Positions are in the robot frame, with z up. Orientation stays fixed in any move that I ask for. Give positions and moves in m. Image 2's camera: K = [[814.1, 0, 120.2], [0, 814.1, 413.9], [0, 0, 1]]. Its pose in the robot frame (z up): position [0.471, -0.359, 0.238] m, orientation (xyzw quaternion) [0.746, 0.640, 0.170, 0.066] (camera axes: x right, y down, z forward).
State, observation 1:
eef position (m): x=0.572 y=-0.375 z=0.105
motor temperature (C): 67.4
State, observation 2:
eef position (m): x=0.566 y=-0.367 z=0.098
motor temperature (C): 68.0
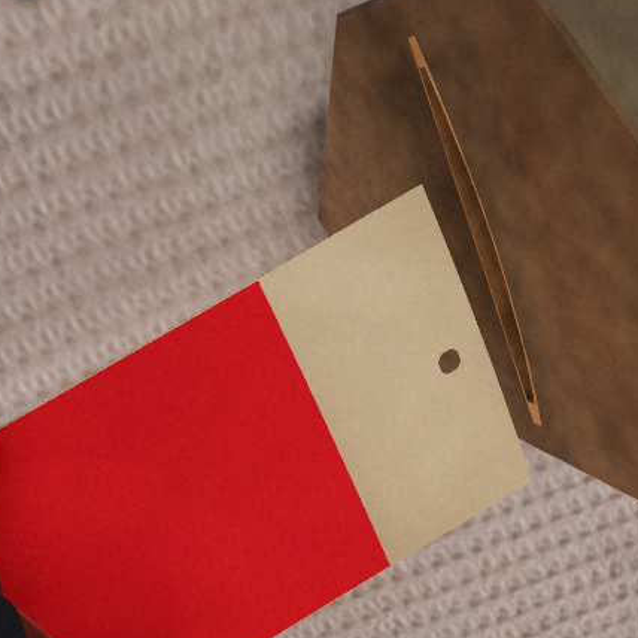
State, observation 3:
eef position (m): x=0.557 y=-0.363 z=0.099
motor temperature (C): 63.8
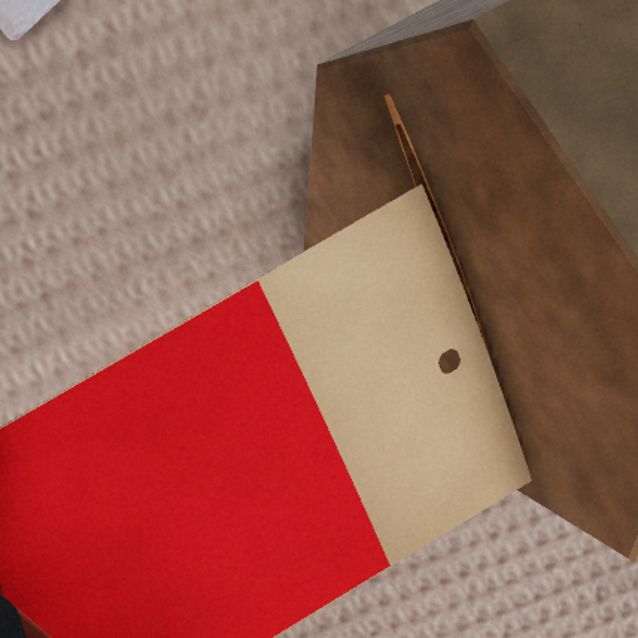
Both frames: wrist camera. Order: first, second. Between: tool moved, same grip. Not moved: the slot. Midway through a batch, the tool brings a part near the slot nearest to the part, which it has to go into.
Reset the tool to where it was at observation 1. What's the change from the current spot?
x=0.015 y=-0.012 z=0.006
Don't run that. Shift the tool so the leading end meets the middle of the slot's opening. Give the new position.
x=0.549 y=-0.365 z=0.094
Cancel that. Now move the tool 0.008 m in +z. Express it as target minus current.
x=0.000 y=0.000 z=0.008
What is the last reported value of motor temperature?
63.8 C
